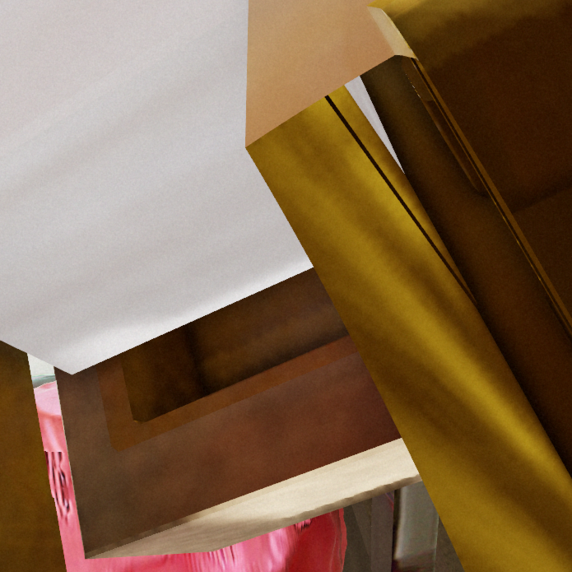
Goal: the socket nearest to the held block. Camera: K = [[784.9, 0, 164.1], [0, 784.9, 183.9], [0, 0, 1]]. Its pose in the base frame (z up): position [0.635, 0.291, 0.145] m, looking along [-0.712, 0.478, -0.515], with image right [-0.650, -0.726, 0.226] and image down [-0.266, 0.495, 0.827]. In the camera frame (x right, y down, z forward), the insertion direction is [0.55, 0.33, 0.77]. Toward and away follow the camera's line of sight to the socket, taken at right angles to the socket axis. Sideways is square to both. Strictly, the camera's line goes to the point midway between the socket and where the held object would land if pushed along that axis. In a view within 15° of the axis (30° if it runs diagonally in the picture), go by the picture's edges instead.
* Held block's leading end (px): x=217, y=223
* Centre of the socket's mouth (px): x=269, y=257
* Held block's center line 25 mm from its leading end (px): x=30, y=65
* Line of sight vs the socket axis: 30°
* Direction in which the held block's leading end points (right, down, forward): [0.57, 0.47, 0.67]
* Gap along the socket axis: 6.4 mm
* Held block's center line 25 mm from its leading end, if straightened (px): x=32, y=114
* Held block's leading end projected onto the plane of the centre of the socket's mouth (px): x=250, y=243
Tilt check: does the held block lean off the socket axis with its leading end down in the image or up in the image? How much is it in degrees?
Down, 7°
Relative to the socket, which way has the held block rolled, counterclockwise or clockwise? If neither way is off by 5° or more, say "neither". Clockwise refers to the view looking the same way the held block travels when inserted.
neither
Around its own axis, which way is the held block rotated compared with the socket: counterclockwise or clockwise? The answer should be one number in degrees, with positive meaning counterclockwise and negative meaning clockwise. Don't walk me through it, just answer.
-1
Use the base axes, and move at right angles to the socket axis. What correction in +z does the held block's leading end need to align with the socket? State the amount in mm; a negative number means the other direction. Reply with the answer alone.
2.3
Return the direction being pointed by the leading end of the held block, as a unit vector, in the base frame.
[-0.97, 0.15, 0.17]
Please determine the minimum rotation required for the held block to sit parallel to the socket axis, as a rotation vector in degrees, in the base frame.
[-1, -10, 1]
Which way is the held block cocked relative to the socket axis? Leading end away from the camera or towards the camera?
Towards
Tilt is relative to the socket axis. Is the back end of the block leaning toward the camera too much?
No
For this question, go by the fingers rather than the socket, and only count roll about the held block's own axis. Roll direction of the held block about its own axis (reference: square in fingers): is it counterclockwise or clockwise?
Clockwise
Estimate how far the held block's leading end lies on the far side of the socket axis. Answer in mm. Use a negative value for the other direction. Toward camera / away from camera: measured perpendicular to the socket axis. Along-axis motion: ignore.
2.7
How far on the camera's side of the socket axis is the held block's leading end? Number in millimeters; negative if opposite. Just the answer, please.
-2.7
